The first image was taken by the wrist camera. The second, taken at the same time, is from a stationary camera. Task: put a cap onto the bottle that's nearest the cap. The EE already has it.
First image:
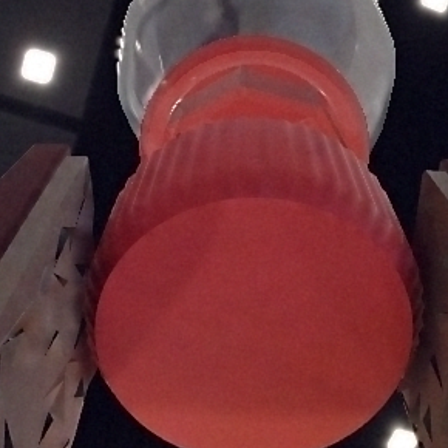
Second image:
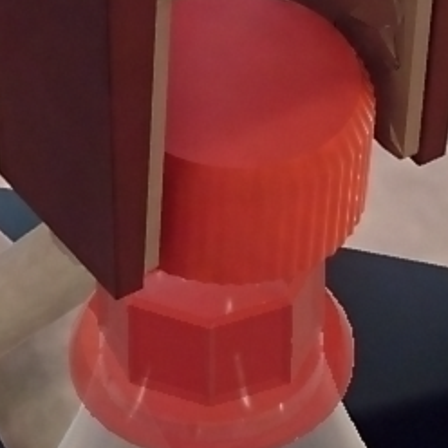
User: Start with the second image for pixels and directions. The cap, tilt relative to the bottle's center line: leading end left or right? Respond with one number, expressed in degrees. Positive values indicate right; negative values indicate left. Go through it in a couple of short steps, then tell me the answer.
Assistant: Leading end at (227,183)
10 mm back along its center line: (231,117)
If it were straight, that would be at (226,115)
The difference has a component of 4.4 px right
At about 9.42 px/mm, that's 4.4 / 9.42 = 0.5 mm
Its tail end leans asin(0.5 / 10) = 3° that way, so its leading end points left
Answer: -3

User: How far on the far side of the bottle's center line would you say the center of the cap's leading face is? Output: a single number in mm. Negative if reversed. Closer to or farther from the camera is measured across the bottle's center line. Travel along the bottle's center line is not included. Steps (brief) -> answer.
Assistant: The second image: leading end at (227,183), bottle at (210,246)
The first image: leading end at (252,257), bottle at (253,190)
Let g be the gap along the axis, d the offset away from the second image's camera, and s the offset to the right in the second image
s ≈ 1.9 mm
In the second image it looks 6.8 mm out along the axis: 0.71 g + 0.7 d = 6.8
In the first image it looks 6.9 mm out along the axis: 0.34 g - 0.77 d + 0.55 s = 6.9
Solving: g = 11.9 mm, d = -2.4 mm
Answer: -2.4

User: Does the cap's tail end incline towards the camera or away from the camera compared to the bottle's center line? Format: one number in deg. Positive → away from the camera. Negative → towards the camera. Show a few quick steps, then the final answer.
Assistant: If it were straight, the cap would be seen about 46° from end-on
It's seen about 45° from end-on
Its tail end leans 46 - 45 = 1° towards the camera, so its leading end points away from the camera
Answer: -1

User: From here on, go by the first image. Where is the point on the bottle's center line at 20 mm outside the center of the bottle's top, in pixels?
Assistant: (251,264)

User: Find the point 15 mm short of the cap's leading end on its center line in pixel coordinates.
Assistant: (254,339)

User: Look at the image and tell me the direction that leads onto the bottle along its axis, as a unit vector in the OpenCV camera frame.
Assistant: [0.09, -0.40, 0.91]

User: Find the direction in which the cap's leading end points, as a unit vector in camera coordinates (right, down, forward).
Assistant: [0.07, -0.44, 0.90]

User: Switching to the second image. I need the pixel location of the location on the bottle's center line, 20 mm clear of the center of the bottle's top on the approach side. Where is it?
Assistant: (209,113)

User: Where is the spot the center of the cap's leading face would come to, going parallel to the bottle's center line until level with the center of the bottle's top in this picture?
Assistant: (227,262)

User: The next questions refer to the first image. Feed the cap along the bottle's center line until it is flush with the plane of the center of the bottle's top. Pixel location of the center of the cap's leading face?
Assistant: (253,215)
